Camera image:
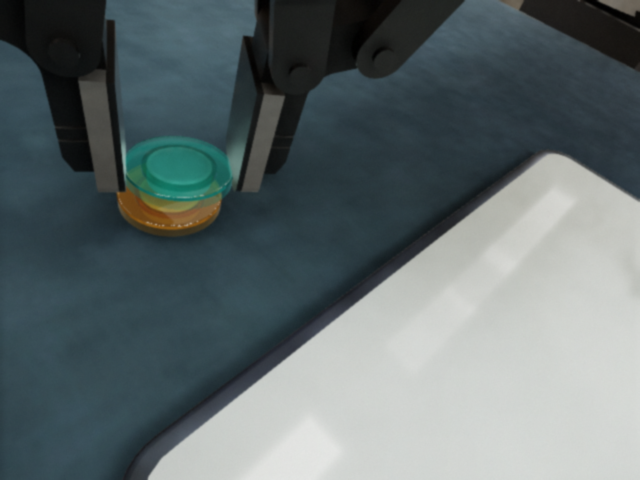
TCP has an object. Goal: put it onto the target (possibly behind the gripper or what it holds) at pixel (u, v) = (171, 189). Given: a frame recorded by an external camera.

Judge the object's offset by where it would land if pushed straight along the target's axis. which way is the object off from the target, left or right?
right

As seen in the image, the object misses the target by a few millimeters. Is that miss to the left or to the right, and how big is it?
To the right, 2 mm

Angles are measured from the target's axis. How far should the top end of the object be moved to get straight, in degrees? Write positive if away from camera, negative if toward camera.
-3°

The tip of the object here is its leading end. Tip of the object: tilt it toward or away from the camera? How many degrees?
Away, 3°

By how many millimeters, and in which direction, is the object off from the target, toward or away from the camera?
2 mm toward the camera

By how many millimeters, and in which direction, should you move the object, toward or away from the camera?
2 mm away from the camera

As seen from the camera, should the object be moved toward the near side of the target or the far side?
far
